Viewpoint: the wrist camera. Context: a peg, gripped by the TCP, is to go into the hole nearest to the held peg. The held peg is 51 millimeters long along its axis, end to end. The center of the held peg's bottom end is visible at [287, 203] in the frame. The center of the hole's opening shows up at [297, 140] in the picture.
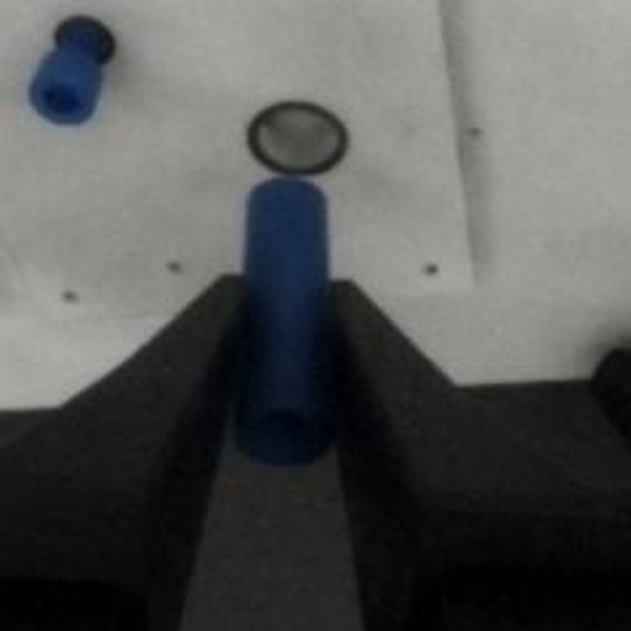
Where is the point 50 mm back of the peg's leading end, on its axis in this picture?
[280, 436]
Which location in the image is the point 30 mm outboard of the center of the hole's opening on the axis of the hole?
[287, 245]
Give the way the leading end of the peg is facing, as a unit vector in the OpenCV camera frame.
[0.02, -0.63, 0.78]
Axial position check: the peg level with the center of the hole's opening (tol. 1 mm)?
No
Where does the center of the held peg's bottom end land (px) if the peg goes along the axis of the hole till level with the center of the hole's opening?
[294, 128]
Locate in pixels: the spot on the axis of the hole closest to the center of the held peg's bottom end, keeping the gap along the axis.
[290, 215]
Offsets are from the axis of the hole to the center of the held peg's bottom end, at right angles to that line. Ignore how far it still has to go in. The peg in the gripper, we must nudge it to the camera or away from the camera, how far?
Away from the camera, 3.2 mm.
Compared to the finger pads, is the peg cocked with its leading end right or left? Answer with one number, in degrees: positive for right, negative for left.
-1
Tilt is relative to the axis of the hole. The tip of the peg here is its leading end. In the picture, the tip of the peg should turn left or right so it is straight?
right
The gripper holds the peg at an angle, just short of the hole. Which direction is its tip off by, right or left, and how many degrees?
Left, 3 degrees
